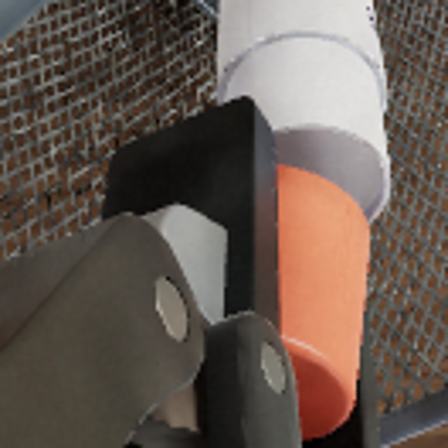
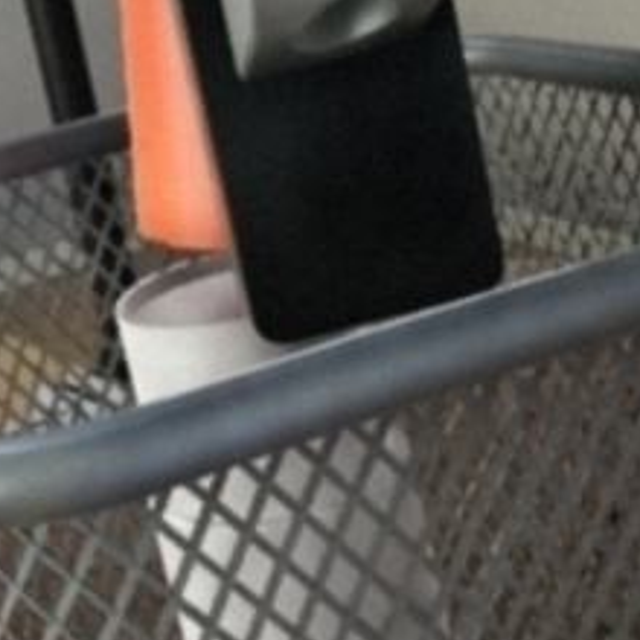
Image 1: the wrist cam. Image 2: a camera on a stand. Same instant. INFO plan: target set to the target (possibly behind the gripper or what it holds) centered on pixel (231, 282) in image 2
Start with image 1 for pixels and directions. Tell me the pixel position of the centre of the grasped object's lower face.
[271, 230]

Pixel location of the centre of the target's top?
[307, 189]

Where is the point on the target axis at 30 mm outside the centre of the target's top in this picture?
[316, 368]

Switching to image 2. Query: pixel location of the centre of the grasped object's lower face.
[277, 218]

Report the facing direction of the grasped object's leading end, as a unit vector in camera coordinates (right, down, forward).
[0.10, 0.98, 0.18]

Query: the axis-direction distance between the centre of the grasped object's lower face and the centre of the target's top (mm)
5.0 mm

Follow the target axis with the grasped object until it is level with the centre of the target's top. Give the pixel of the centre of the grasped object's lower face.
[288, 266]

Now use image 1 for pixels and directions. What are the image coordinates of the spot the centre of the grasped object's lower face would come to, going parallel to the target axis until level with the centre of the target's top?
[271, 204]

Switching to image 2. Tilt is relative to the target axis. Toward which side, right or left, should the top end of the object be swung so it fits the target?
left

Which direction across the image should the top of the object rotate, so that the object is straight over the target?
Left

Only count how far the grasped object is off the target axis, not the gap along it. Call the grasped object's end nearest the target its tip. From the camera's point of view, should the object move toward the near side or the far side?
Toward the near side.

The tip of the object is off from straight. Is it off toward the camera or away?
toward

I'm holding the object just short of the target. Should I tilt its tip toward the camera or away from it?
Away from the camera.
